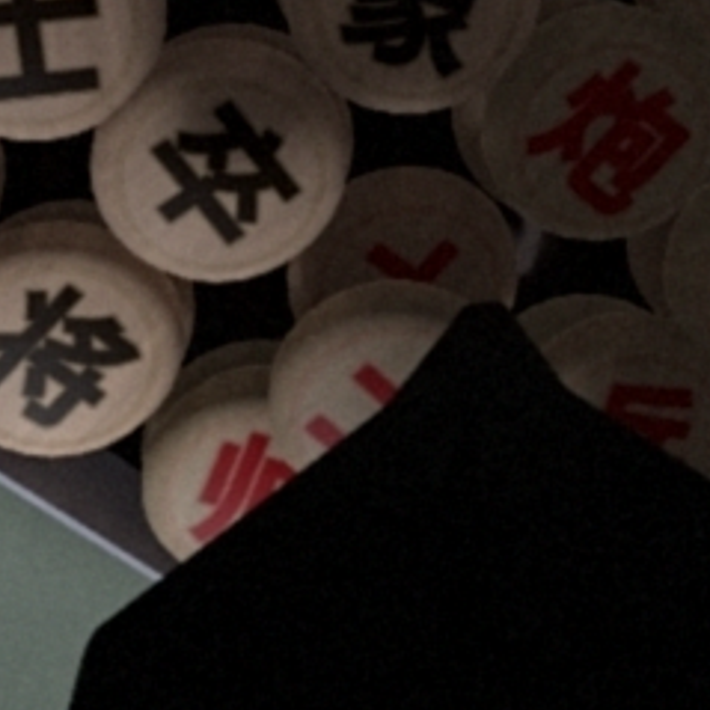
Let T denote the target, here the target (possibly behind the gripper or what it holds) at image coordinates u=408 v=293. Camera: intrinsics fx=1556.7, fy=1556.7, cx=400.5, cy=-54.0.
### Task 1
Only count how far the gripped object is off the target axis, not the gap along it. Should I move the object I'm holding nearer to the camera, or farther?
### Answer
I should move it nearer.
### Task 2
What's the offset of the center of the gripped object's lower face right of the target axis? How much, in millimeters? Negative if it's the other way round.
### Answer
-4
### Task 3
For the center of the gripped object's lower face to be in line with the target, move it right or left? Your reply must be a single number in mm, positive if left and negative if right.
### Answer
-4
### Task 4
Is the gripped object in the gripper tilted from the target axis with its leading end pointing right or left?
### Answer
right
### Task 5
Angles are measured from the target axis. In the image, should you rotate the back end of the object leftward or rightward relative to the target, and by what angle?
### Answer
Rightward, 5°
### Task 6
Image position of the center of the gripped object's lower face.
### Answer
[392, 376]
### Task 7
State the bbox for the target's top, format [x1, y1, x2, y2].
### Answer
[299, 193, 516, 388]
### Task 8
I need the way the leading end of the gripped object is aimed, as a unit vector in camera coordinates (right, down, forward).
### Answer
[-0.05, -0.30, 0.95]
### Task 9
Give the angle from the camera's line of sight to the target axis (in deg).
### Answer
30°
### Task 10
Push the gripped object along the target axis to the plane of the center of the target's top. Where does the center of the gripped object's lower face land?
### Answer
[383, 337]
